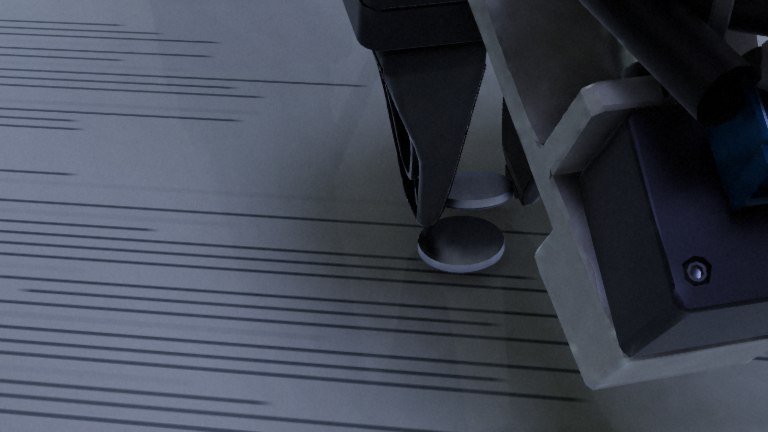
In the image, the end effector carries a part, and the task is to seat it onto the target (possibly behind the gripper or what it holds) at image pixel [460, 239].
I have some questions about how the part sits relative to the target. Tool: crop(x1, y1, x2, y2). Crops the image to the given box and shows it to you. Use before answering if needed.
crop(360, 110, 560, 310)
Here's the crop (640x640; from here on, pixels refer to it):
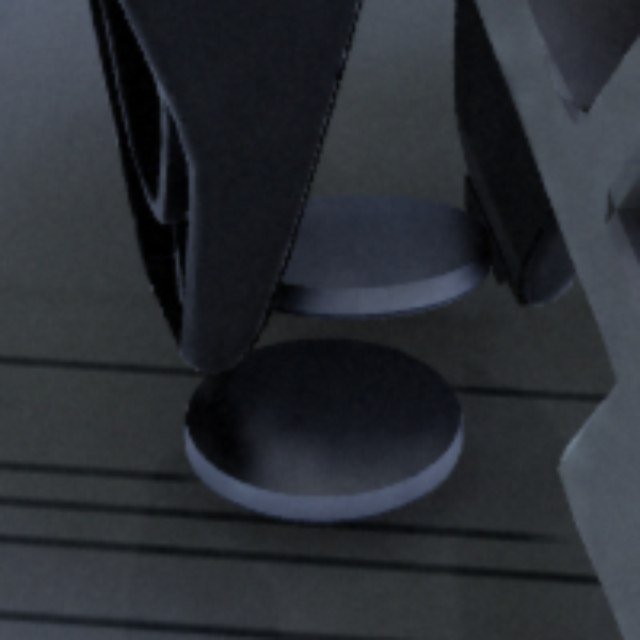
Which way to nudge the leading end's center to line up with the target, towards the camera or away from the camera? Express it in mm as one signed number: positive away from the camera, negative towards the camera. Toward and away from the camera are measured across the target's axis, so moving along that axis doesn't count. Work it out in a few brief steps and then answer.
Leading end at (355, 279), target at (322, 414)
Gap along the axis ≈ 3.7 mm
Pushed straight on, it lands at (355, 321)
Its miss has a component of 92.2 px away from the camera
Scale that way ≈ 7.9 px/mm
Offset = 92.2 / 7.9 = 11.7 mm
Final answer: -11.7
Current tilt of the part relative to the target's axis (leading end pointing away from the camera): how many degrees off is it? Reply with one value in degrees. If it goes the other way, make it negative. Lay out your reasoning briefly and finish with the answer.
If it were straight, the part would be seen about 56° from end-on
It's seen about 69° from end-on
Its upper end leans 69 - 56 = 13° away from the camera, so its leading end points towards the camera
Final answer: -13
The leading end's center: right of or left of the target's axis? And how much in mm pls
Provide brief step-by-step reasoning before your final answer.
Leading end at (355, 279), target at (322, 414)
Gap along the axis ≈ 3.7 mm
Pushed straight on, it lands at (355, 321)
Its miss has a component of 34.4 px right
Scale that way ≈ 13.79 px/mm
Offset = 34.4 / 13.79 = 2.5 mm
Final answer: Right, 2.5 mm
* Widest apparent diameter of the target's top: 280 px
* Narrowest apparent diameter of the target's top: 162 px
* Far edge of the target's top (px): (322, 334)
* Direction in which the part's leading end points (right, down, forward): [0.05, 0.93, 0.37]
